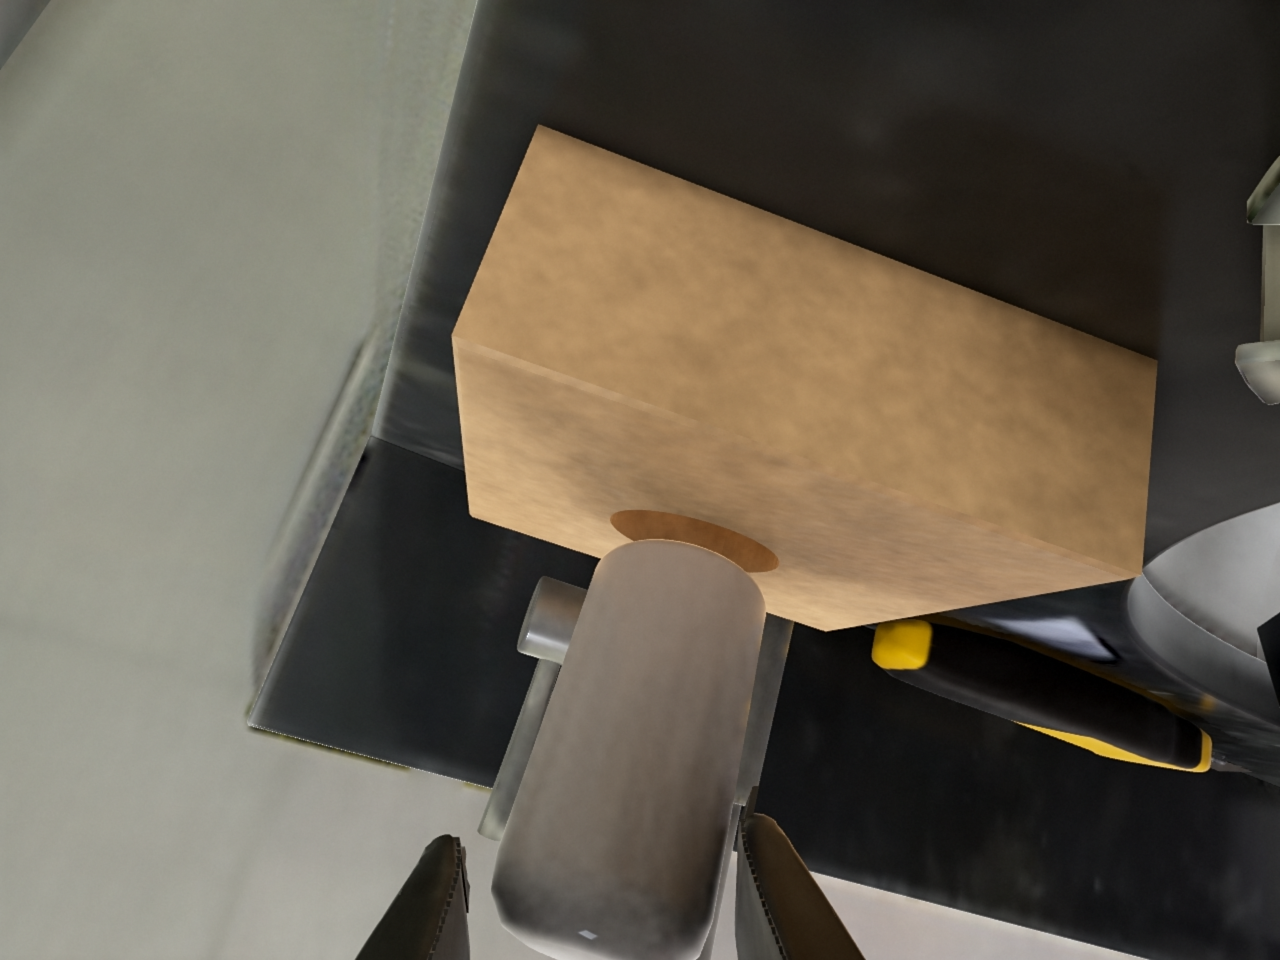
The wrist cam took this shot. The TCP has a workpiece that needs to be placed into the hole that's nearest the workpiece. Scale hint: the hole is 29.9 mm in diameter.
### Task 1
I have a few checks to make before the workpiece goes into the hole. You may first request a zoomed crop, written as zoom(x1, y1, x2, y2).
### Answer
zoom(260, 230, 990, 960)
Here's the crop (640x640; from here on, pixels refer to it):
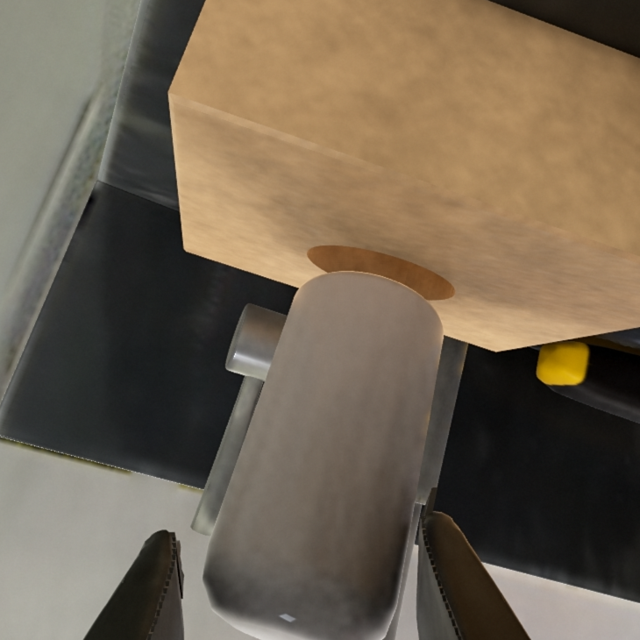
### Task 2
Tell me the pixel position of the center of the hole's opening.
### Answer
(379, 274)
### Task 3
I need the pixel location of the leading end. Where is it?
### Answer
(369, 312)
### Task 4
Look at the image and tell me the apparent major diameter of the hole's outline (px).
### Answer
154
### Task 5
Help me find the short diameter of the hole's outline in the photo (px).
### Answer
38
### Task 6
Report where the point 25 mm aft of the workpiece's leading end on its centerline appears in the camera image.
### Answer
(336, 438)
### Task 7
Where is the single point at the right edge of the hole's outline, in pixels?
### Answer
(454, 295)
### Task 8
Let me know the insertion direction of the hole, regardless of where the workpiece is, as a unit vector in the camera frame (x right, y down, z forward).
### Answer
[0.27, -0.91, 0.31]
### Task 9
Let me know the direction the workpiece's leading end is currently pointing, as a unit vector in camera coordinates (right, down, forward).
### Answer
[0.25, -0.75, 0.61]
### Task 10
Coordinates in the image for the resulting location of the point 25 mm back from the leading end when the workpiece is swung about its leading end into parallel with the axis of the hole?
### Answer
(333, 446)
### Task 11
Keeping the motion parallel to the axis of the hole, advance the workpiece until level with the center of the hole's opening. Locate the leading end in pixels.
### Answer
(380, 271)
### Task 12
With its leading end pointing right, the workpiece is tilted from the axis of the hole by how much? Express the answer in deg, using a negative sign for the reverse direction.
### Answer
0
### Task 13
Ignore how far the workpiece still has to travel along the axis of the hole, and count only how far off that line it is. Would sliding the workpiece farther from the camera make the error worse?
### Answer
No
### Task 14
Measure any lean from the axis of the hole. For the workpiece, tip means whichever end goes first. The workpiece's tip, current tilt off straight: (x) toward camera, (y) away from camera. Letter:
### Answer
y
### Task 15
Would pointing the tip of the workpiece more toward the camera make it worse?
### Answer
No
